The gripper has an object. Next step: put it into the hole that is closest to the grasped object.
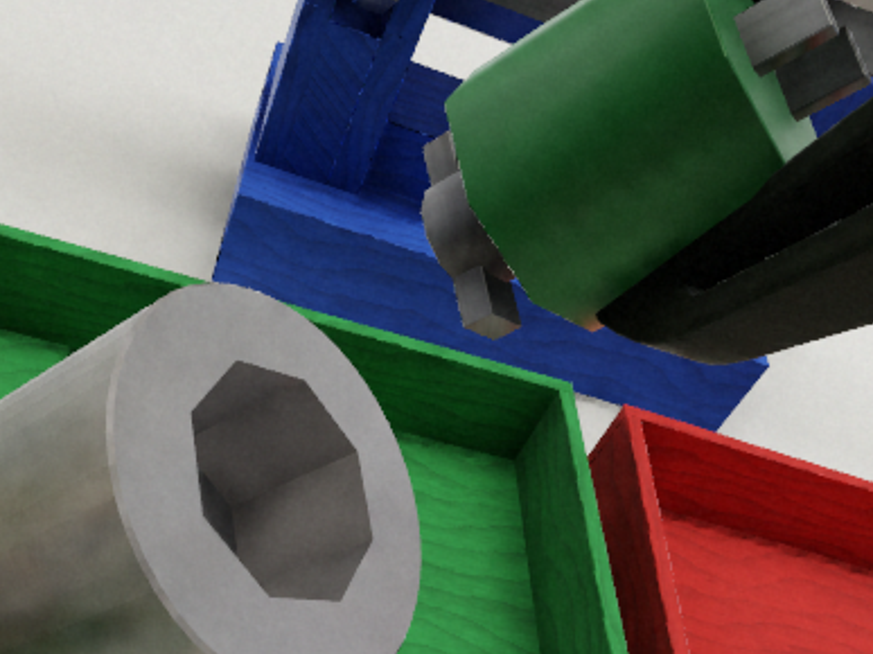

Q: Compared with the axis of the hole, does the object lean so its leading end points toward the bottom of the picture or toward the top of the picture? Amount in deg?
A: 0°
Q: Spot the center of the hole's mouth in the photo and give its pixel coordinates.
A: (288, 480)
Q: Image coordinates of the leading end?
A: (456, 242)
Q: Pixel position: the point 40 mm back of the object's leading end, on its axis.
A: (816, 43)
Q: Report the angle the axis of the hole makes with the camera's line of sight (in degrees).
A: 51°
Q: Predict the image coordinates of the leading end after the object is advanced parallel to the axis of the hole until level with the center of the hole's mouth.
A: (246, 357)
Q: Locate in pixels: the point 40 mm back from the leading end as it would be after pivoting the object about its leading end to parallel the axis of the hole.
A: (817, 44)
